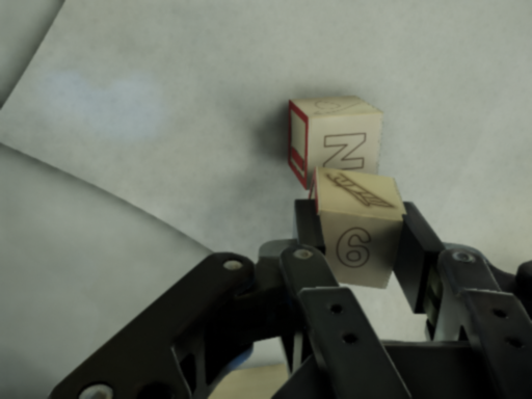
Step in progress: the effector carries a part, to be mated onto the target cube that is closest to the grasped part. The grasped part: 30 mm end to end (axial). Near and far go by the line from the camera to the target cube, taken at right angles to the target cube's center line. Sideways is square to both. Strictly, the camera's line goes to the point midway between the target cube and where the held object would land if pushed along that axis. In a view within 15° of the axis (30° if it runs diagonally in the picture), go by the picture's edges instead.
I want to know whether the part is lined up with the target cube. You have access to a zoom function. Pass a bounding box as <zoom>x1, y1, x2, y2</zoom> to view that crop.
<zoom>220, 40, 520, 340</zoom>
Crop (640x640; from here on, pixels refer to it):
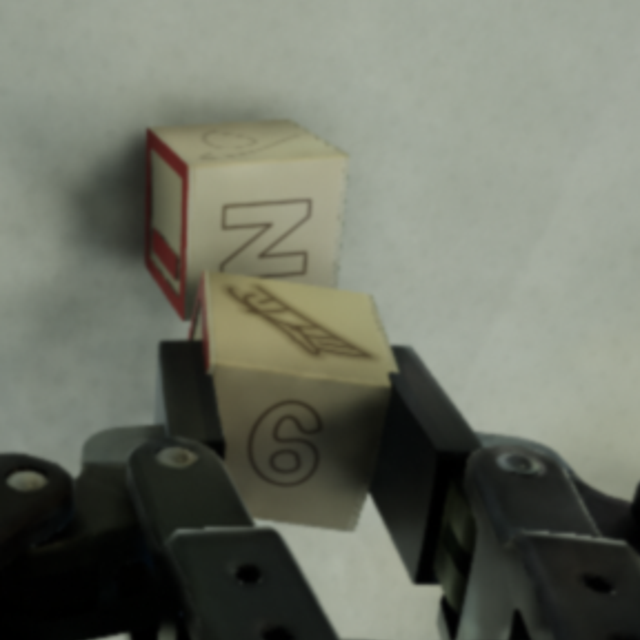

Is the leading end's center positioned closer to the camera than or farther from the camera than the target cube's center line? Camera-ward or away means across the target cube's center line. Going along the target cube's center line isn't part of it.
Farther

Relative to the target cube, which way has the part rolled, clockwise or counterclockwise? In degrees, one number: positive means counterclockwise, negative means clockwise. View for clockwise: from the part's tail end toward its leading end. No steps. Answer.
-8

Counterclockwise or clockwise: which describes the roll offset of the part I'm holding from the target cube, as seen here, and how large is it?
Clockwise, 8°.

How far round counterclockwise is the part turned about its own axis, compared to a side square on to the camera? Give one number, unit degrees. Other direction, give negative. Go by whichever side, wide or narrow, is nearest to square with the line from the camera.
-20

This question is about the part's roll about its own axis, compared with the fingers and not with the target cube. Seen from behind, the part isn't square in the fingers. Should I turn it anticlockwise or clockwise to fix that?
anticlockwise

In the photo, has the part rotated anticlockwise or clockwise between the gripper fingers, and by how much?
It has rotated 6° clockwise between the fingers.

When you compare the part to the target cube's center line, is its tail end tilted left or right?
Left

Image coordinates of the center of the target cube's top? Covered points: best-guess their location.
(265, 240)

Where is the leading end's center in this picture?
(268, 351)

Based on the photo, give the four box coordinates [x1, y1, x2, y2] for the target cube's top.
[183, 154, 351, 323]

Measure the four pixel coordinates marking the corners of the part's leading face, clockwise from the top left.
(202, 268), (371, 292), (328, 427), (173, 405)

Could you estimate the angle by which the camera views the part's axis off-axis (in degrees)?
33 deg

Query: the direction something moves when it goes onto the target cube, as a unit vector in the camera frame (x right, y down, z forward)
[-0.20, -0.42, 0.89]

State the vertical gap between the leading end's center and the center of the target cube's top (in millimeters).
8 mm

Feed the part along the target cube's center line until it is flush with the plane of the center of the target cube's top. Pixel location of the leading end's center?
(254, 334)

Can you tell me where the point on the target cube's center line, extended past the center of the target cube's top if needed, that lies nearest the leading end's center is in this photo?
(280, 255)
